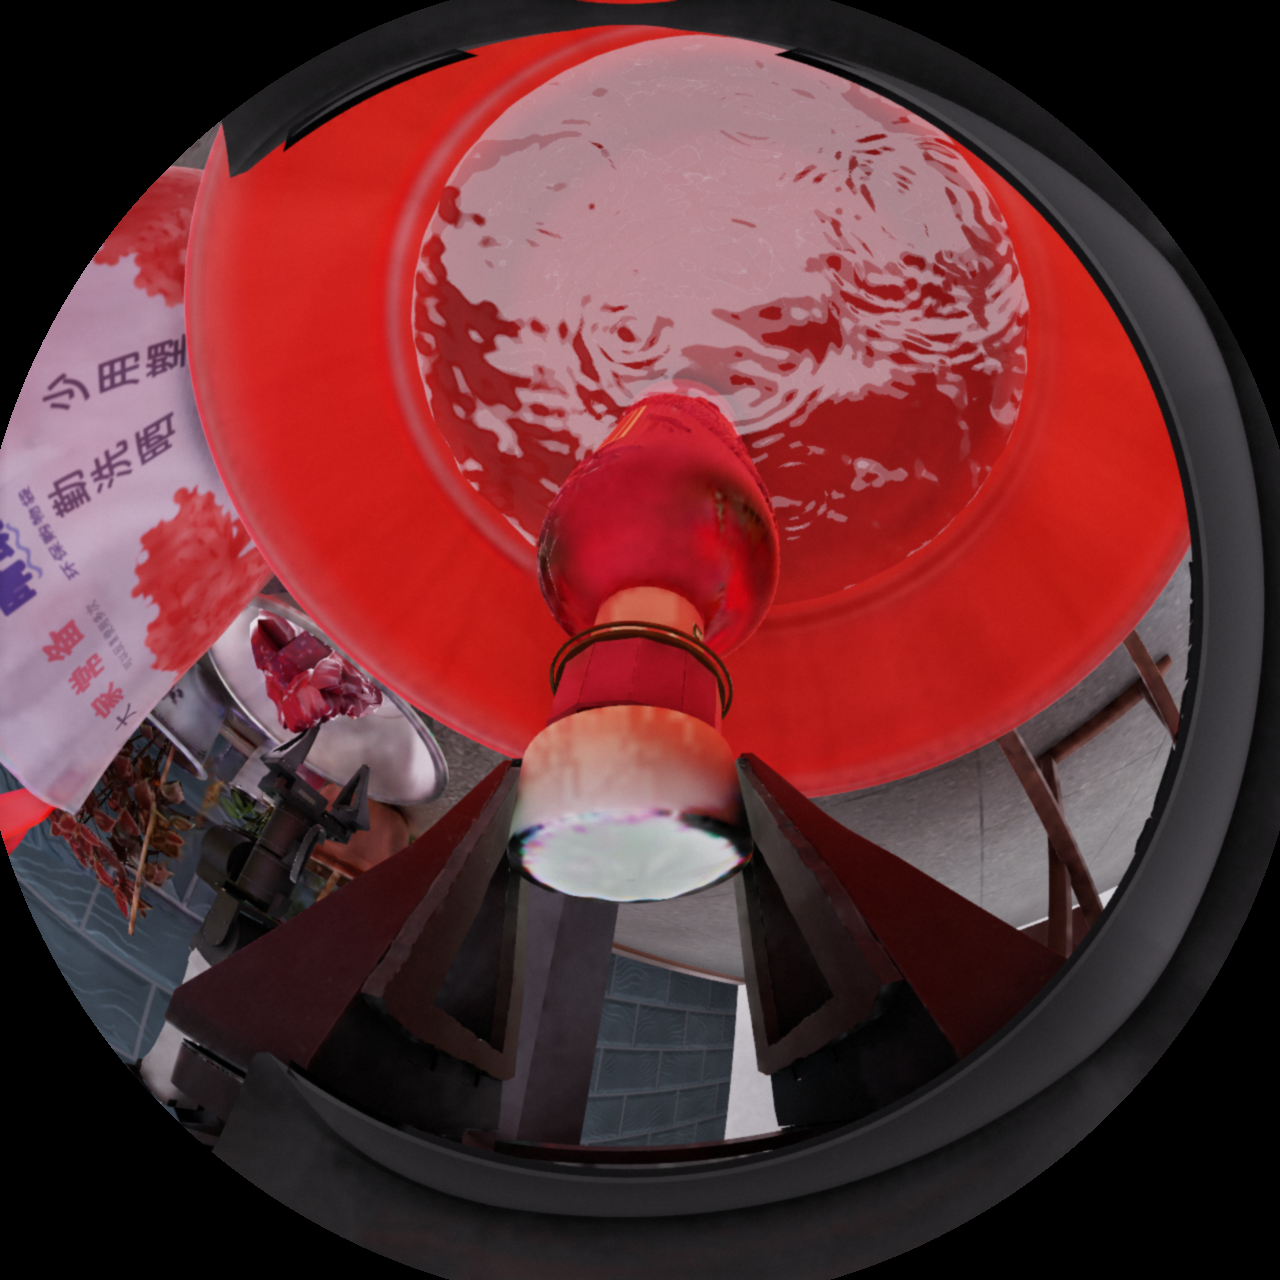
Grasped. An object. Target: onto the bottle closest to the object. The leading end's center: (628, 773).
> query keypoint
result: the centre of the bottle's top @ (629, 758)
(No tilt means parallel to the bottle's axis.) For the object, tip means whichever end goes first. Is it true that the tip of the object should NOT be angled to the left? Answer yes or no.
yes
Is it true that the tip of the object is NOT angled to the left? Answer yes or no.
no
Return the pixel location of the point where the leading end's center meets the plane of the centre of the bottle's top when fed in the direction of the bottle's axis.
(630, 758)
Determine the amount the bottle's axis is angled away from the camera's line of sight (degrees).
57°
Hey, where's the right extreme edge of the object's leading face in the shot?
(730, 775)
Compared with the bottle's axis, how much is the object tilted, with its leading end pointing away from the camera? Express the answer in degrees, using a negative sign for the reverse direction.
4
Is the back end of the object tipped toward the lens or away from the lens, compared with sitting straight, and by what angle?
Toward the lens, 4°
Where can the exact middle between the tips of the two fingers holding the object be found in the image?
(629, 781)
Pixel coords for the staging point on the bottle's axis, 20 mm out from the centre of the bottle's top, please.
(616, 840)
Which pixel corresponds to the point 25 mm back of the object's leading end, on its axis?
(630, 881)
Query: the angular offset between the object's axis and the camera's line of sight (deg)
56°
